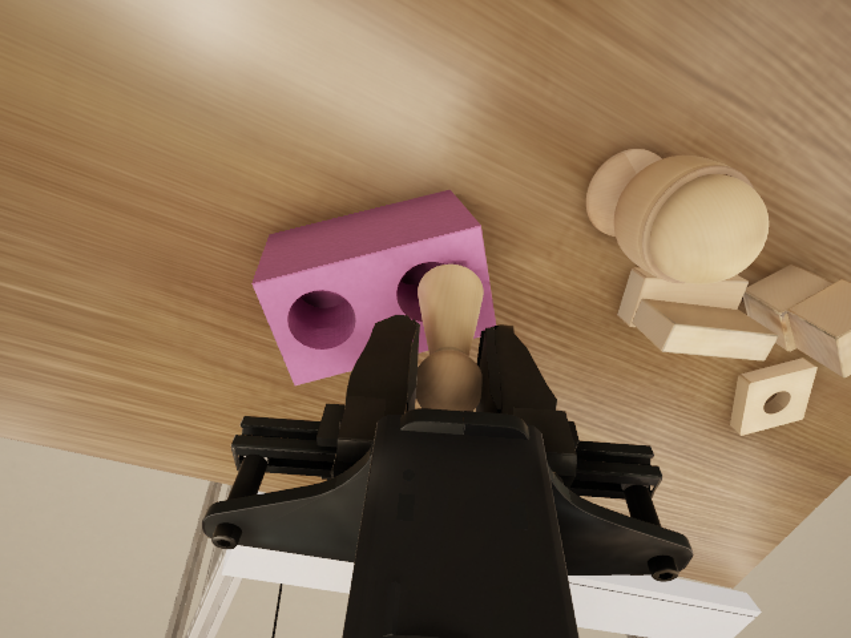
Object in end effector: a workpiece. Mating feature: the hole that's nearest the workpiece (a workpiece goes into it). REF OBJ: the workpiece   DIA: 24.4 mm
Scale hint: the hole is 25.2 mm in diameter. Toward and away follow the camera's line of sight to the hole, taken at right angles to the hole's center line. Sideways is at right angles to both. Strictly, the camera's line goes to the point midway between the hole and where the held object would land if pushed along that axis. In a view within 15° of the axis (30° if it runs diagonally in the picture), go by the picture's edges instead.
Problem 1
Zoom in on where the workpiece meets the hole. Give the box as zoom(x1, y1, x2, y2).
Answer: zoom(360, 230, 590, 460)
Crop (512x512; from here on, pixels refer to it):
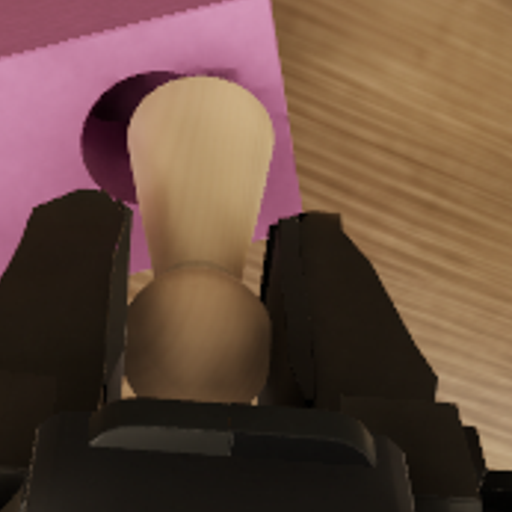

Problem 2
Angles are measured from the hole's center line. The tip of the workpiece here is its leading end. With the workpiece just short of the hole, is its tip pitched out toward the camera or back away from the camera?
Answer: Out toward the camera

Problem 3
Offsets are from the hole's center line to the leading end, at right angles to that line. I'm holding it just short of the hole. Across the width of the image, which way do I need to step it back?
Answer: To the left.

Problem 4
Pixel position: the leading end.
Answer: [200, 139]

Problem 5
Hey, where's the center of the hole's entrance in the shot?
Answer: [154, 140]

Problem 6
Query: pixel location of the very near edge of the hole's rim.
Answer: [125, 78]

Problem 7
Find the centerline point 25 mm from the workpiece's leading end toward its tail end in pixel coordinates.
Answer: [198, 229]

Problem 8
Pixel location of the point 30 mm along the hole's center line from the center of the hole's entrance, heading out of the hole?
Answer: [188, 225]

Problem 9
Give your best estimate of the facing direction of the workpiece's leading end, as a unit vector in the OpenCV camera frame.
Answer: [0.05, -0.58, 0.81]

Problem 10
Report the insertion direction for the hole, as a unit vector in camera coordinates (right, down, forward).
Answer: [-0.16, -0.46, 0.87]

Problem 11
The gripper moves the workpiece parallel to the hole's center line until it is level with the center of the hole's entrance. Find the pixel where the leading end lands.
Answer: [195, 128]

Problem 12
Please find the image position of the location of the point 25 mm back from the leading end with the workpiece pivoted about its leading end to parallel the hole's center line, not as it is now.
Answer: [235, 209]
